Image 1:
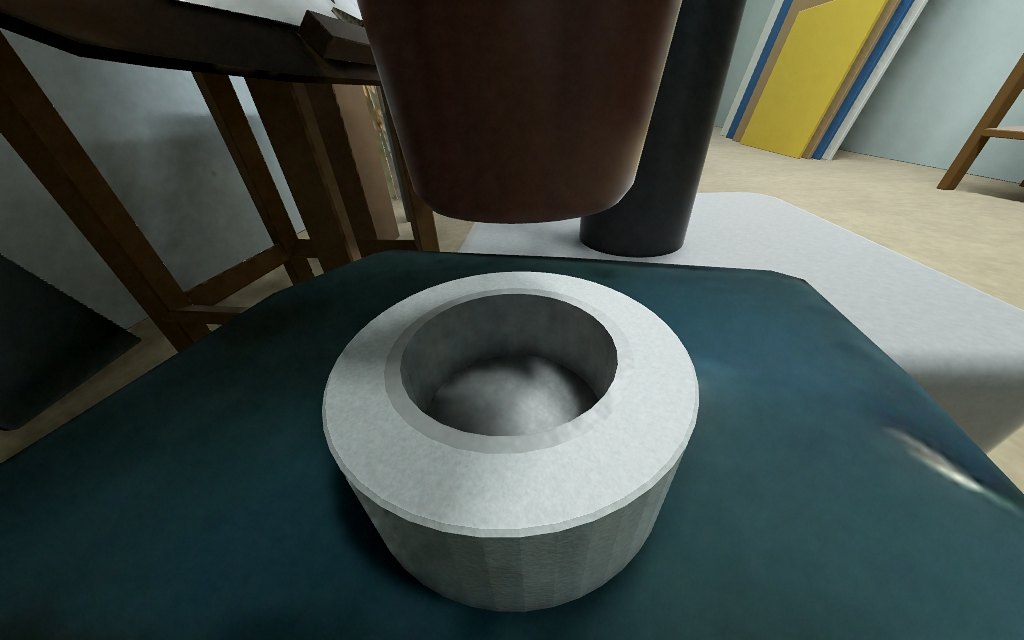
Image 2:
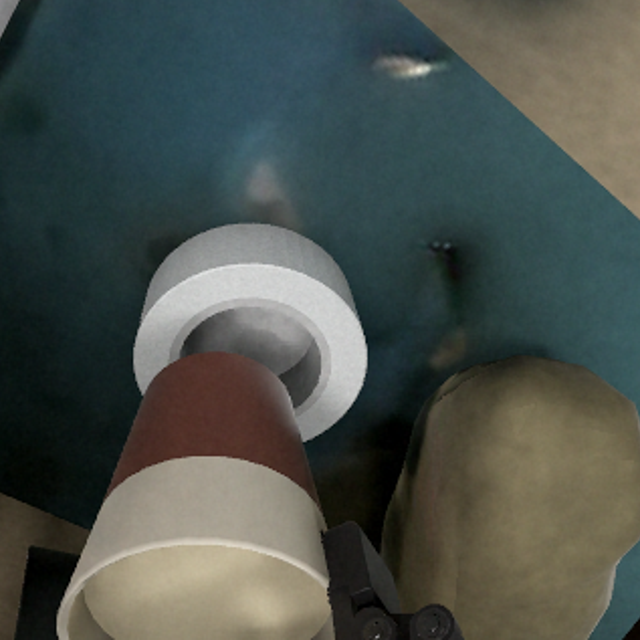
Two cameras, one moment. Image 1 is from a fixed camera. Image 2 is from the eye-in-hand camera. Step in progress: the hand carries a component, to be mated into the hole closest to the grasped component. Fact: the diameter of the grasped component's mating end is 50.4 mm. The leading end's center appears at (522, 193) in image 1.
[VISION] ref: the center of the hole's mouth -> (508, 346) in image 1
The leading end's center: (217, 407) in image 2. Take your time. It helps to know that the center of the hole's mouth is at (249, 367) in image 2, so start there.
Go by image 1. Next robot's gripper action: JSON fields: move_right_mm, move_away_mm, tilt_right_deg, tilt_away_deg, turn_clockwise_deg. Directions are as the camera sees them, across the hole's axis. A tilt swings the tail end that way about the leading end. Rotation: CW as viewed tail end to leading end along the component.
{"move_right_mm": -5.0, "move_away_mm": -13.1, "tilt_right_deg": -1, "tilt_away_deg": 0, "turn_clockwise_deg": 0}
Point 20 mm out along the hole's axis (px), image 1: (503, 272)
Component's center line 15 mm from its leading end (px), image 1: (521, 114)
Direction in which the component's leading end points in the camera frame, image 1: [0.04, 0.83, 0.56]
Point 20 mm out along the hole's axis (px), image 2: (250, 404)
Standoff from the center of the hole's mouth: 33 mm
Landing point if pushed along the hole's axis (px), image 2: (219, 346)
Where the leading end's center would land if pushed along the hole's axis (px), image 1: (525, 315)
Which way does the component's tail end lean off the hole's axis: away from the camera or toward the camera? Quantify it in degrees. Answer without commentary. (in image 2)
1° toward
